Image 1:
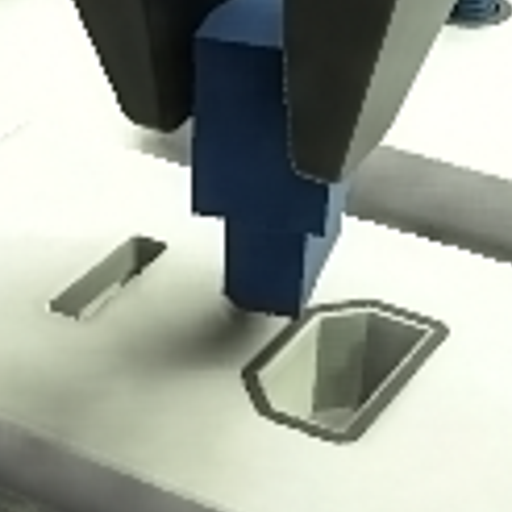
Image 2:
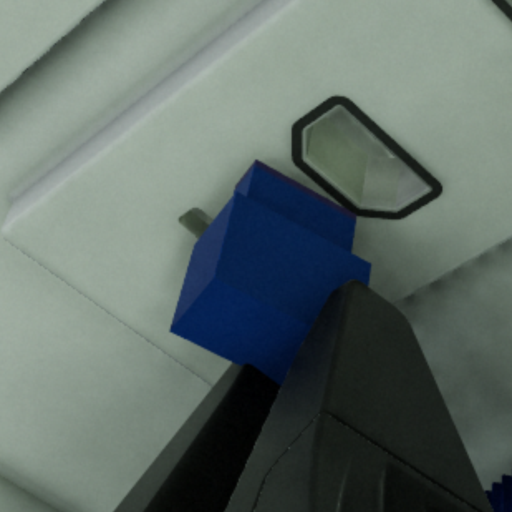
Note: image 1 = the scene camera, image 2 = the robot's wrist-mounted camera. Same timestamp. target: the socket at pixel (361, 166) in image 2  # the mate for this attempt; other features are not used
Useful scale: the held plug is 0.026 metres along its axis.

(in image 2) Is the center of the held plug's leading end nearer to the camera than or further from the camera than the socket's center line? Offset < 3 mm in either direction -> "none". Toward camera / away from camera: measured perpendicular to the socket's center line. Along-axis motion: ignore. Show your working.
Image 2: leading end at (293, 204), socket at (361, 166)
Image 1: leading end at (281, 266), socket at (339, 362)
Let g be the gap along the axis, d the offset away from image 2's camera, and s the offset to the right in image 2
s ≈ -8.6 mm
In image 2 it looks 6.8 mm out along the axis: 0.65 g + 0.76 d + 0.03 s = 6.8
In image 1 it looks 8.7 mm out along the axis: 0.82 g - 0.14 d - 0.56 s = 8.7
Solving: g = 5.5 mm, d = 4.6 mm
Answer: Further
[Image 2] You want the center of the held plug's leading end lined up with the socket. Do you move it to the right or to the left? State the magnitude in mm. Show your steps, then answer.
Leading end at (293, 204), socket at (361, 166)
Gap along the axis ≈ 5.5 mm
Pushed straight in, it lands at (298, 179)
Its miss has a component of 60.0 px to the left
Scale that way ≈ 6.99 px/mm
Offset = 60.0 / 6.99 = 8.6 mm
Answer: Right, 8.6 mm
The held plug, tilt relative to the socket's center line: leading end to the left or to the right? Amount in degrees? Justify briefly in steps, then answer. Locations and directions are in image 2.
Leading end at (293, 204)
20 mm back along its center line: (271, 306)
If it were straight, that would be at (271, 307)
The difference has a component of 0.0 px to the right
At about 7.74 px/mm, that's 0.0 / 7.74 = 0.0 mm
Its back end leans asin(0.0 / 20) = 0° that way
Answer: 0 degrees
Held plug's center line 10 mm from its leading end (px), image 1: (287, 171)
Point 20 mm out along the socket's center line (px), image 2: (346, 265)
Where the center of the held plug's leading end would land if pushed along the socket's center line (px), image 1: (278, 315)
